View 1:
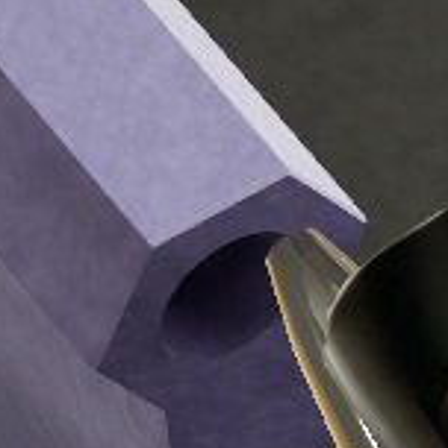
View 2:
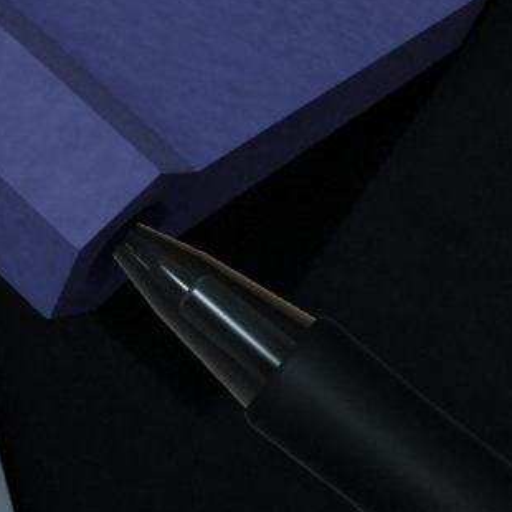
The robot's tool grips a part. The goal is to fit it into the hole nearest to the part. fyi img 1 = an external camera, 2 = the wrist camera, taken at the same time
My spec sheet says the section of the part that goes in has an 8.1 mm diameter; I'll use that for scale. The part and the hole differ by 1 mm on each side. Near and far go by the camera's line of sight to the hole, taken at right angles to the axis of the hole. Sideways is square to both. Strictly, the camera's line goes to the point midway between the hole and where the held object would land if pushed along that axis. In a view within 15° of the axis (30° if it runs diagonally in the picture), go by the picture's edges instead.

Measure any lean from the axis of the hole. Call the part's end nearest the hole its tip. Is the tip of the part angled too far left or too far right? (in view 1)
Too far right

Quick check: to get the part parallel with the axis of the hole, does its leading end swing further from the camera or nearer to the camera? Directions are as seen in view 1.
further

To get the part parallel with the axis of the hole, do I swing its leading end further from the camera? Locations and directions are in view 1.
yes

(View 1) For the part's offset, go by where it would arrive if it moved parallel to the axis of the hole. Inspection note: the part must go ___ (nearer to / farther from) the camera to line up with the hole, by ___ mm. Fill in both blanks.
Farther from, 1.5 mm

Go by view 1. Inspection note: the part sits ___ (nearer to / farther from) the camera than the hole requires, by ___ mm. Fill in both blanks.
Nearer to, 1.5 mm

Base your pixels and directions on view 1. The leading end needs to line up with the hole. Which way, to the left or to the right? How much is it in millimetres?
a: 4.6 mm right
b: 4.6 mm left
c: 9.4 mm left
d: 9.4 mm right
b

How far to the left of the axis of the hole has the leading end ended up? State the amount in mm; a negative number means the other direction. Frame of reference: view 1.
-4.6

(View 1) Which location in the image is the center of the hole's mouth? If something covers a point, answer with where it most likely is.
[232, 297]

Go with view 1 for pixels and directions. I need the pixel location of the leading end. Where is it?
[292, 247]

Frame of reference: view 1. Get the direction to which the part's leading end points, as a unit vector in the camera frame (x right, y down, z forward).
[-0.52, -0.77, 0.38]

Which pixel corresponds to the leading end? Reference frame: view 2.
[126, 239]

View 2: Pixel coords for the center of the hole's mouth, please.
[127, 244]

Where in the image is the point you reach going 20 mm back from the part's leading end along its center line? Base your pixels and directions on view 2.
[310, 385]

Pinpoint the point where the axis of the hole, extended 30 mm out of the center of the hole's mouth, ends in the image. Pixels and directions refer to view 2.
[378, 479]

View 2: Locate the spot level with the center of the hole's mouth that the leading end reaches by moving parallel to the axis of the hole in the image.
[117, 231]

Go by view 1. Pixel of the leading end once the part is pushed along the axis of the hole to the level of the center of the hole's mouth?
[282, 236]
